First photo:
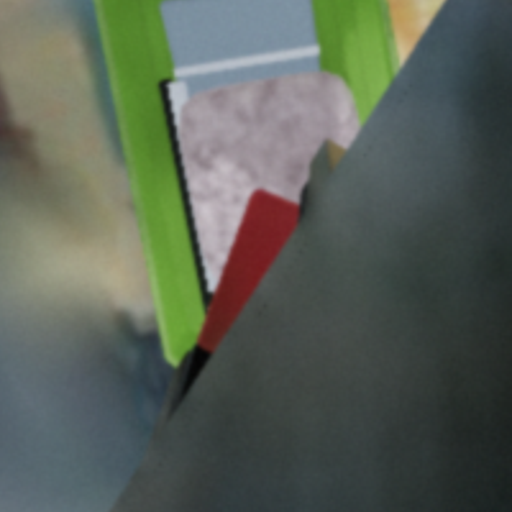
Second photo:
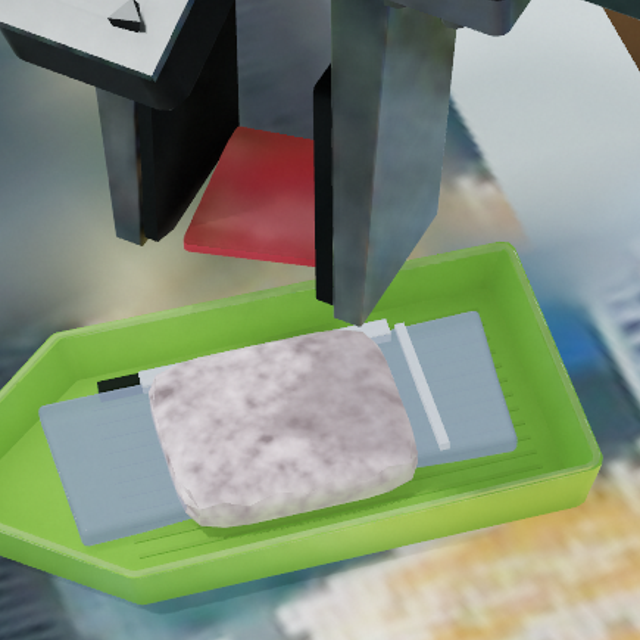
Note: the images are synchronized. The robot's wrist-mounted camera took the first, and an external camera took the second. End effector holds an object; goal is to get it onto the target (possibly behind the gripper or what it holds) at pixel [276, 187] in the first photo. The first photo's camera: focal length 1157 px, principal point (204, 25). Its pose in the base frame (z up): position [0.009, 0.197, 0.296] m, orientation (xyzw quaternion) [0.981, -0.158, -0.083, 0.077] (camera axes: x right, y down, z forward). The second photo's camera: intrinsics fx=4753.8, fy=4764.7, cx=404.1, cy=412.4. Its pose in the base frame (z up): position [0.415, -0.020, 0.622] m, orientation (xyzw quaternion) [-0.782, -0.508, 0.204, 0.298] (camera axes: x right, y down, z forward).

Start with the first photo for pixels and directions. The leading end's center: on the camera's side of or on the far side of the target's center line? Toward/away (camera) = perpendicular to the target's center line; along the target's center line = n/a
camera's side

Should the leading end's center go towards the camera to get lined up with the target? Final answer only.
no

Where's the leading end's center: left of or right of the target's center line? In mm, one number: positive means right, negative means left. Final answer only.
8.1
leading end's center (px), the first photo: (312, 301)
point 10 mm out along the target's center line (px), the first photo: (271, 207)
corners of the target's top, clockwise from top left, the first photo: (177, 107), (342, 82), (375, 267), (212, 288)
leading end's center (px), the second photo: (286, 207)
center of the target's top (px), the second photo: (281, 408)
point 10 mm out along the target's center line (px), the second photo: (279, 362)
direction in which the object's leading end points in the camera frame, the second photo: [-0.01, 0.67, 0.74]
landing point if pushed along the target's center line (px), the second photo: (298, 450)
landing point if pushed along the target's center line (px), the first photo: (326, 179)
